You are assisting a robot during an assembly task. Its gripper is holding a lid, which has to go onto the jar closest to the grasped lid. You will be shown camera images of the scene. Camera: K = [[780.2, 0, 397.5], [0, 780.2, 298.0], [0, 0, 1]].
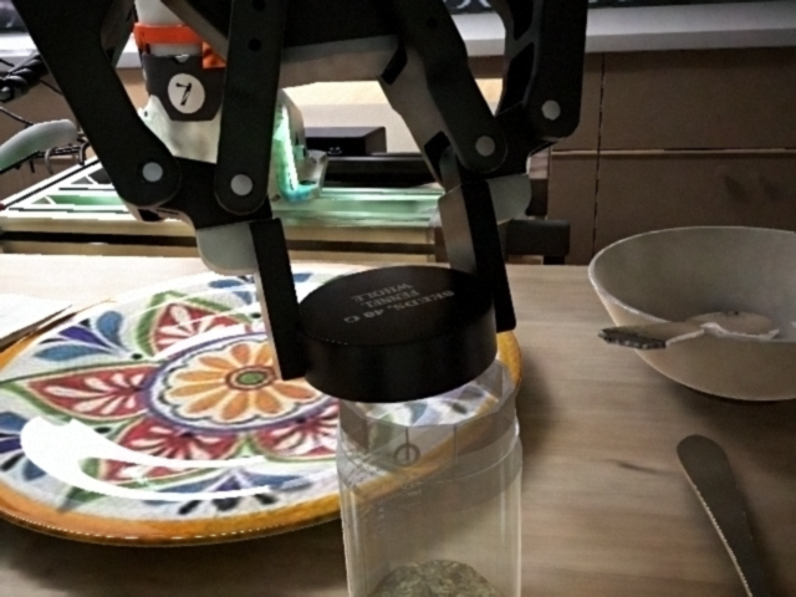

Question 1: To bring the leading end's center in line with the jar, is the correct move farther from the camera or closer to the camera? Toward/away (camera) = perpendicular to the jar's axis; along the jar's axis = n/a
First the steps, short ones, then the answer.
Leading end at (398, 352), jar at (425, 381)
Gap along the axis ≈ 4.6 mm
Pushed straight on, it lands at (399, 369)
Its miss has a component of 13.1 px farther from the camera
Scale that way ≈ 2.04 px/mm
Offset = 13.1 / 2.04 = 6.4 mm
=> closer
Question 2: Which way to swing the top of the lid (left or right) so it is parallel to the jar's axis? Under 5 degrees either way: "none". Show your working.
Leading end at (398, 352)
10 mm back along its center line: (394, 314)
If it were straight, that would be at (396, 314)
The difference has a component of 2.3 px left
At about 4.28 px/mm, that's 2.3 / 4.28 = 0.5 mm
Its top leans asin(0.5 / 10) = 3° that way, so its leading end points right
=> none
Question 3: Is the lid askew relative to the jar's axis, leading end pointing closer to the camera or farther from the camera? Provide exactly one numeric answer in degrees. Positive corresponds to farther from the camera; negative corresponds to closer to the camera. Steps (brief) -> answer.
Leading end at (398, 352)
10 mm back along its center line: (394, 314)
If it were straight, that would be at (396, 314)
The difference has a component of 0.1 px farther from the camera
At about 1.76 px/mm, that's 0.1 / 1.76 = 0.1 mm
Its top leans asin(0.1 / 10) = 1° that way, so its leading end points closer to the camera
=> -1
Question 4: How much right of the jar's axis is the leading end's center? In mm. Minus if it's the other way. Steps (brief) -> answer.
Leading end at (398, 352), jar at (425, 381)
Gap along the axis ≈ 4.6 mm
Pushed straight on, it lands at (399, 369)
Its miss has a component of 25.6 px left
Scale that way ≈ 4.22 px/mm
Offset = 25.6 / 4.22 = 6.1 mm
=> -6.1
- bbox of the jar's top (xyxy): [338, 342, 513, 429]
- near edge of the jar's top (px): (429, 429)
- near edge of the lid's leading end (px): (399, 403)
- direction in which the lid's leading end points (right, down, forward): [0.10, 0.92, 0.39]
